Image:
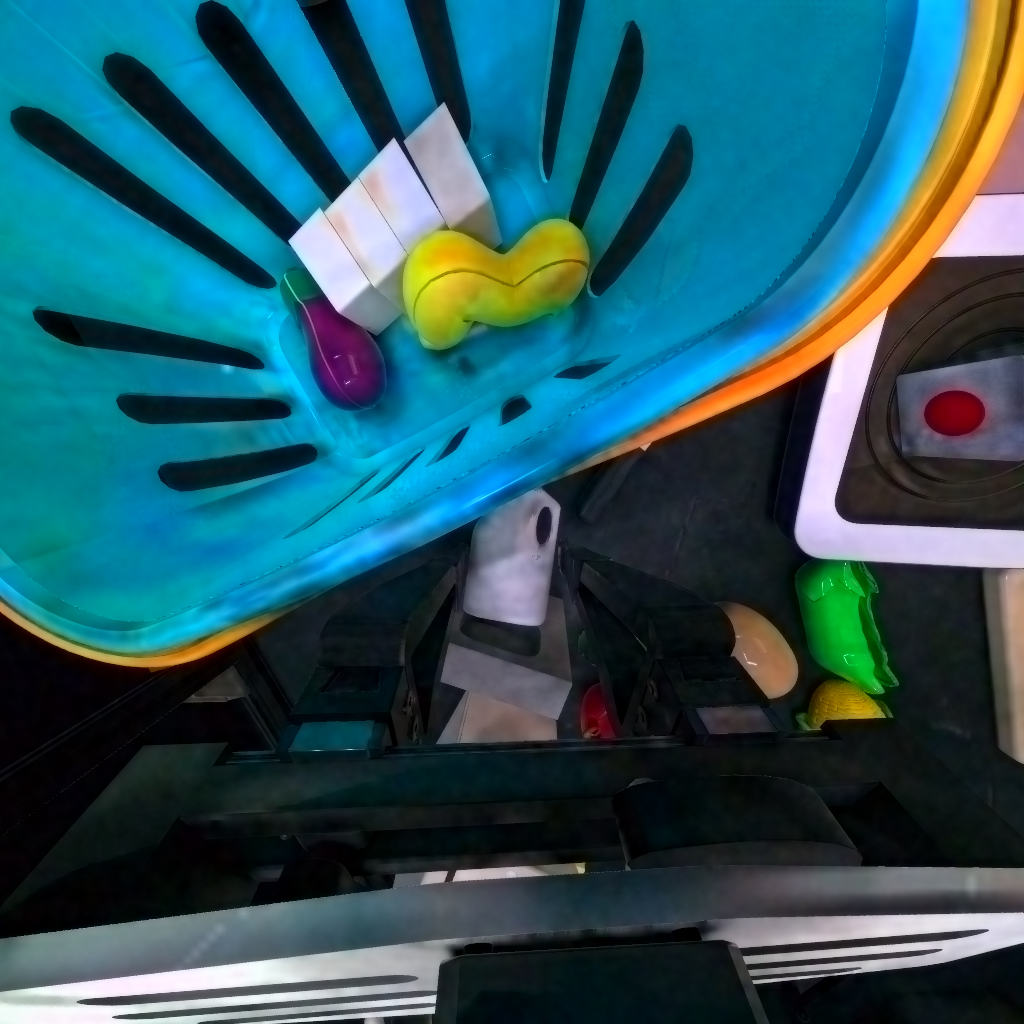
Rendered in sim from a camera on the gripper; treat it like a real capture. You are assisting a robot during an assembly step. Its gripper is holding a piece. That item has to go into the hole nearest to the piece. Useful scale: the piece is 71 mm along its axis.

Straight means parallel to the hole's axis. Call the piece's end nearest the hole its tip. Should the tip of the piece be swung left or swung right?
It should be swung left.
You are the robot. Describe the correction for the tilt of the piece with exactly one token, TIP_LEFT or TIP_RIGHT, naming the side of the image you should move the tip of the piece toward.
TIP_LEFT
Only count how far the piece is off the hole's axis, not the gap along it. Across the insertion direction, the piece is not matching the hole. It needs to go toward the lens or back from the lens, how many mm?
Back from the lens, 4.2 mm.
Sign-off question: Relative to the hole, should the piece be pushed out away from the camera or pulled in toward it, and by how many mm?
Out away from the camera, 4.2 mm
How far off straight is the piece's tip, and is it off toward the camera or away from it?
12°, toward the camera
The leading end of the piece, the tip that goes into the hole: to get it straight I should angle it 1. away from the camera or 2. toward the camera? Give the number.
1
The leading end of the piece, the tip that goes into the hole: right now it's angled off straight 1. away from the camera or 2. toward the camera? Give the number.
2
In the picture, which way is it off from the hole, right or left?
left
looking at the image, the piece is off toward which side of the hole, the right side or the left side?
the left side
